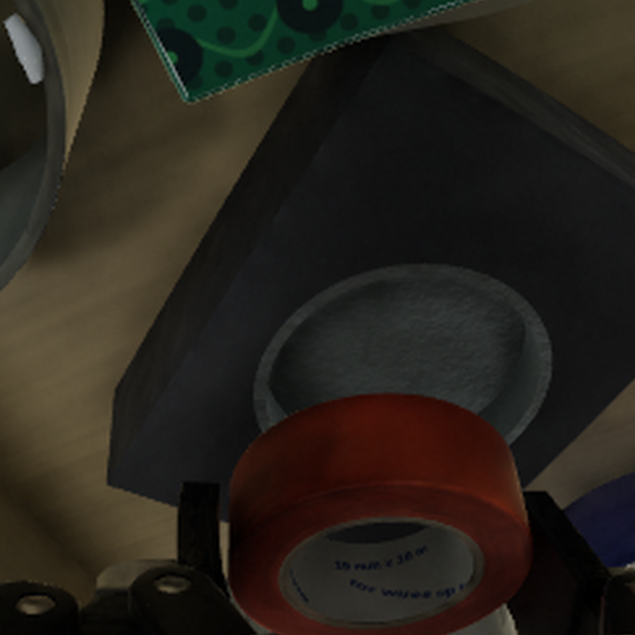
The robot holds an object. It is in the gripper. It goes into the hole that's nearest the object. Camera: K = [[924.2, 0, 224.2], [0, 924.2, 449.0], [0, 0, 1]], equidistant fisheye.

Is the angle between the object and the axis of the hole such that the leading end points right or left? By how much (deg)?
right, 3°
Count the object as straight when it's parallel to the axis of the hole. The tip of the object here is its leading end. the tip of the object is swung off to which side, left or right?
right
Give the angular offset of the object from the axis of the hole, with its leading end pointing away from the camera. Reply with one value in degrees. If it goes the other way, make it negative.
-3
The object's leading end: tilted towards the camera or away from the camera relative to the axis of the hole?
towards
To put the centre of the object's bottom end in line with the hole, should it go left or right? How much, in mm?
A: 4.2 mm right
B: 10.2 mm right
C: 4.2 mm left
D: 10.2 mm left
B
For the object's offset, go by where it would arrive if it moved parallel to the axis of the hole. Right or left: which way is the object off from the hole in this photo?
It's off to the left.
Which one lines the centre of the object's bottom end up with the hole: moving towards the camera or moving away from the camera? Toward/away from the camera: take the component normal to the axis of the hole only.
towards
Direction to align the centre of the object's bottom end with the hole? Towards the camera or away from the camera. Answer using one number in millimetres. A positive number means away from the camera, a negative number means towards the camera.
-6.0
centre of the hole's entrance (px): (405, 390)
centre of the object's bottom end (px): (372, 492)
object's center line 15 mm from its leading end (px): (379, 559)
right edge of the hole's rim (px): (540, 361)
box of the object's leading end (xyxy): [228, 391, 514, 571]
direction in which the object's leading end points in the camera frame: [0.02, -0.76, 0.66]
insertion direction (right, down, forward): [-0.03, -0.71, 0.70]
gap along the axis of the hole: 18.5 mm
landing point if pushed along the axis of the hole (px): (360, 423)
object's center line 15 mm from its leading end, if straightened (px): (384, 556)
